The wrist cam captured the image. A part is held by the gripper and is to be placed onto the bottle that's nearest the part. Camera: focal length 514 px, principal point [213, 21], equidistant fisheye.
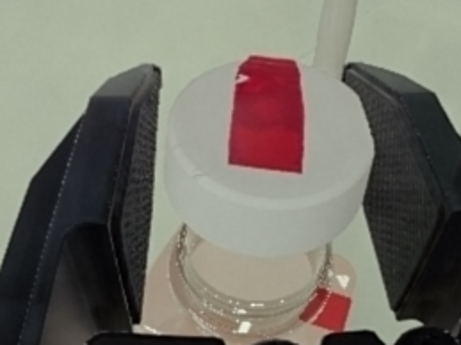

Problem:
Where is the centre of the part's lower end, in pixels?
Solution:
[266, 171]
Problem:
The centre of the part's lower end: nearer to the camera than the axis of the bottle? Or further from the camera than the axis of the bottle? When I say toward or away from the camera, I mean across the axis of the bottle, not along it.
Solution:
further
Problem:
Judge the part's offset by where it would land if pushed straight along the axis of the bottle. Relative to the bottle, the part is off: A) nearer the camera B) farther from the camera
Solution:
B
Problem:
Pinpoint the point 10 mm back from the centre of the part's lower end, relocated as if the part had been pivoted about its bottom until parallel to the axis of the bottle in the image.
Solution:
[271, 136]
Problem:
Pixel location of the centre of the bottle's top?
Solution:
[256, 237]
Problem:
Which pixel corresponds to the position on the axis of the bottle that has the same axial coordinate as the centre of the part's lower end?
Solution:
[266, 177]
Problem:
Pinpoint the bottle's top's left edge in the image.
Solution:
[179, 224]
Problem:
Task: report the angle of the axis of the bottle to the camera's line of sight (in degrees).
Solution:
33°
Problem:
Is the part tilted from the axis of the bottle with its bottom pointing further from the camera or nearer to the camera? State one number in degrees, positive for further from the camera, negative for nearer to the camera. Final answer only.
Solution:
0
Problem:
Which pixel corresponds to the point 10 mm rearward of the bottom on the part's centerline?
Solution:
[271, 137]
